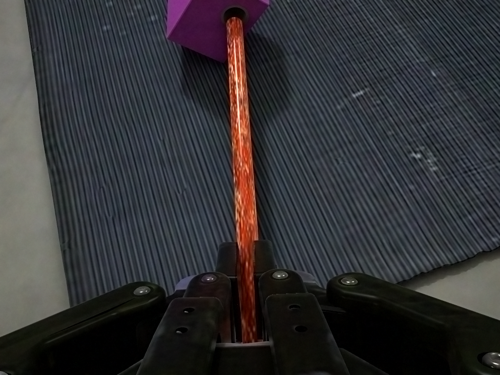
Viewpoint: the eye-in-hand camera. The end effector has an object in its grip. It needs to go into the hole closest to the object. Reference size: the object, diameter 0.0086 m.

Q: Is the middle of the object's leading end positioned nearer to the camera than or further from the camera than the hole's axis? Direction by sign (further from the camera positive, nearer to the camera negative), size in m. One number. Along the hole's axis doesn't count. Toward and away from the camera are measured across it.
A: 0.002
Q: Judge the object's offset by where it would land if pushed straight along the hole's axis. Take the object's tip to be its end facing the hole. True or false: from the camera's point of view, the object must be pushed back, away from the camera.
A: False
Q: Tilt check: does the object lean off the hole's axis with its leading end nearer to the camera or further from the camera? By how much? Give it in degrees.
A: further, 1 degree
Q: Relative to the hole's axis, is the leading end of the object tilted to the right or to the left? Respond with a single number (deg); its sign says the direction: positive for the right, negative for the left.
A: 1
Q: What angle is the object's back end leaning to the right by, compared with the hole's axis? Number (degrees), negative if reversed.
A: -1
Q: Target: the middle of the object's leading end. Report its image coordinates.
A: [234, 23]
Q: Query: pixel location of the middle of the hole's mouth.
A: [234, 17]
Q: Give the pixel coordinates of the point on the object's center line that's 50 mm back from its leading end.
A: [238, 91]
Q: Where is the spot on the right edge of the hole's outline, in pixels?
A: [246, 16]
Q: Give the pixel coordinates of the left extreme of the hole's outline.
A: [223, 18]
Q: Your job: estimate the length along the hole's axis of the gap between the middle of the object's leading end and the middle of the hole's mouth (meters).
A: 0.002 m
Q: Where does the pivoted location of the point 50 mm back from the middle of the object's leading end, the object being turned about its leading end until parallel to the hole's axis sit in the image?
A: [239, 92]
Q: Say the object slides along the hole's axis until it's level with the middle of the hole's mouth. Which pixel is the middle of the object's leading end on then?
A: [234, 20]
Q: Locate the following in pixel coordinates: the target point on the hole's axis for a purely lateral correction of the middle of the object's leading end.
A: [235, 19]
